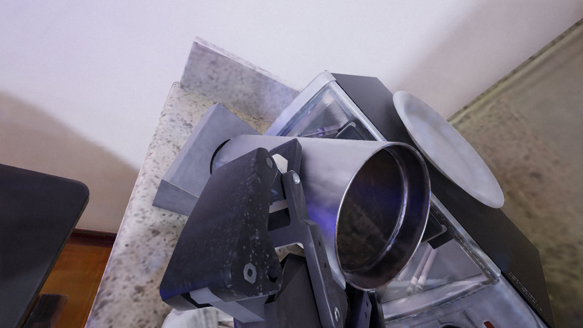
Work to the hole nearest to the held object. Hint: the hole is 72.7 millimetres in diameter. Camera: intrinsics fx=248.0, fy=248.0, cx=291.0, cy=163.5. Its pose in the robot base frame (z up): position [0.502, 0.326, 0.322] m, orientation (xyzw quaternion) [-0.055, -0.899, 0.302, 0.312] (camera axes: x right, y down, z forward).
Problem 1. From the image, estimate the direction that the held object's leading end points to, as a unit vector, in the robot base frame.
[-0.03, -0.69, -0.72]
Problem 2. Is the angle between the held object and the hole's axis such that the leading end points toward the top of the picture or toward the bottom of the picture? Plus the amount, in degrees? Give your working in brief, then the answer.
Leading end at (246, 165)
50 mm back along its center line: (266, 172)
If it were straight, that would be at (268, 165)
The difference has a component of 6.9 px toward the bottom of the picture
At about 1.01 px/mm, that's 6.9 / 1.01 = 6.8 mm
Its rear end leans asin(6.8 / 50) = 8° that way, so its leading end points toward the top of the picture
So: up, 8°
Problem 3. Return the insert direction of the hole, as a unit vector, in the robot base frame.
[0.00, -0.58, -0.81]
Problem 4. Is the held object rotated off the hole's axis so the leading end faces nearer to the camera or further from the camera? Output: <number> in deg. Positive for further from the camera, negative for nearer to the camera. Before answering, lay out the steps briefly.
Leading end at (246, 165)
50 mm back along its center line: (266, 172)
If it were straight, that would be at (268, 165)
The difference has a component of 1.7 px nearer to the camera
At about 0.87 px/mm, that's 1.7 / 0.87 = 2.0 mm
Its rear end leans asin(2.0 / 50) = 2° that way, so its leading end points further from the camera
So: 2
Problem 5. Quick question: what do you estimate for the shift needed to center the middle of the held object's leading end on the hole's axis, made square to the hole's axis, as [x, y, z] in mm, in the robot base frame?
[1.3, 3.0, -2.2]
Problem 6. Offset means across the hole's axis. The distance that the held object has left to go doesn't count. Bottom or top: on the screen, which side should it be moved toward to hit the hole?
bottom
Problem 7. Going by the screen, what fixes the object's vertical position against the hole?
Bring it lower
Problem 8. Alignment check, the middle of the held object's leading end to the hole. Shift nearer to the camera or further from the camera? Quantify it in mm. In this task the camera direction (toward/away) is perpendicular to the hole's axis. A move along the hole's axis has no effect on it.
nearer, 1.5 mm
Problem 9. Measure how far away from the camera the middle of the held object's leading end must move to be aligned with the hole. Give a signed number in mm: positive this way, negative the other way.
-1.5
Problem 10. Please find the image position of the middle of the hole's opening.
(240, 168)
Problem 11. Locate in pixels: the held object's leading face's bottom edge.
(243, 195)
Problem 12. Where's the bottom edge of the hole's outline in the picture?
(239, 198)
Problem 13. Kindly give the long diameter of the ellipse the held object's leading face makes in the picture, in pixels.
61 px
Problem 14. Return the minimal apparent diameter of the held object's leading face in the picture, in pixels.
56 px
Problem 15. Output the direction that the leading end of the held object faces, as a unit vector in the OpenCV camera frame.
[-0.55, -0.14, 0.82]
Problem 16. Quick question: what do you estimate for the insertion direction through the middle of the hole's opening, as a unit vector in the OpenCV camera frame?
[-0.60, -0.01, 0.80]
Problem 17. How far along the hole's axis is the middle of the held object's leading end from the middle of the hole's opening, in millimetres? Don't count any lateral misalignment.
Hard to tell at this size: roughly 0 to 24 mm. A closer look would settle it.
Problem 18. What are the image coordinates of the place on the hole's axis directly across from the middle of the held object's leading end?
(244, 168)
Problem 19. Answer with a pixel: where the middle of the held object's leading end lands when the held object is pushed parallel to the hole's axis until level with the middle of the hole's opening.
(241, 165)
